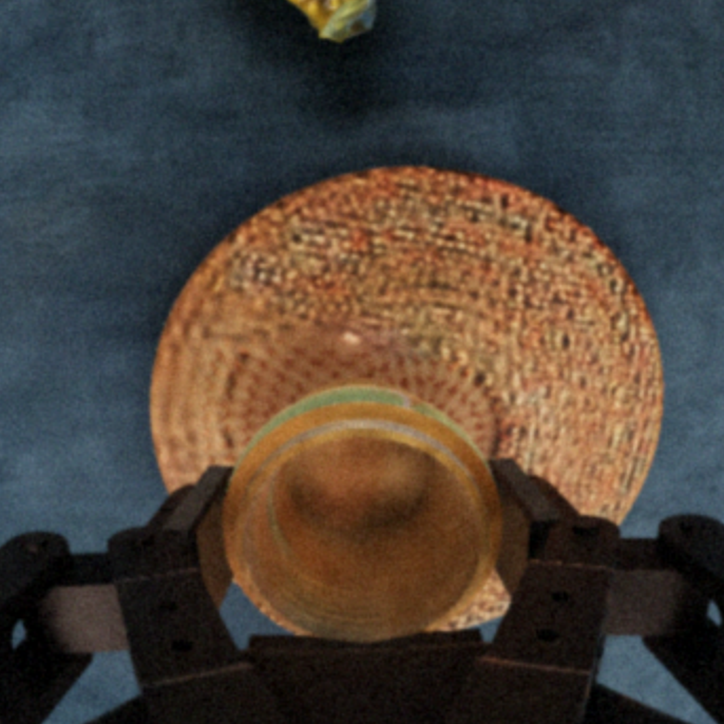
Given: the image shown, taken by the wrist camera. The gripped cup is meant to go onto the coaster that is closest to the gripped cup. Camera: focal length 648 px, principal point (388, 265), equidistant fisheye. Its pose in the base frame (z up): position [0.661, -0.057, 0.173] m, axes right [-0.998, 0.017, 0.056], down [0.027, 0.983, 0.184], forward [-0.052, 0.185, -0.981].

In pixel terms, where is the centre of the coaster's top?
(410, 442)
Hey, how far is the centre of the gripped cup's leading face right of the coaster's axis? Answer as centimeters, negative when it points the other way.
-1.44
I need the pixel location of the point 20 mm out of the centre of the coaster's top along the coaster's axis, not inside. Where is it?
(416, 476)
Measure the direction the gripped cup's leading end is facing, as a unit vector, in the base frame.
[0.00, 0.14, -0.99]
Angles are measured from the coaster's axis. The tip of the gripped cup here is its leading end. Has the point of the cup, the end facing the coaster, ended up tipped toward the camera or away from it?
Away from it
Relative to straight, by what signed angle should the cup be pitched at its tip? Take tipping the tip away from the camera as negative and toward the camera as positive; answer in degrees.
+8°
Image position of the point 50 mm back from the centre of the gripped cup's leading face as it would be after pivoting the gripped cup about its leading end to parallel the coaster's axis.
(364, 574)
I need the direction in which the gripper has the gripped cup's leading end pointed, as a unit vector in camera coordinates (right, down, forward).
[-0.05, -0.04, 1.00]
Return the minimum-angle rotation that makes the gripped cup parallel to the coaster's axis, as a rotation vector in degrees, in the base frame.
[-8, 0, 0]
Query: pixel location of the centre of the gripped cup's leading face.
(360, 462)
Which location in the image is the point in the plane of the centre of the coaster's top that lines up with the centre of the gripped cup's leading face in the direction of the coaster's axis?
(359, 446)
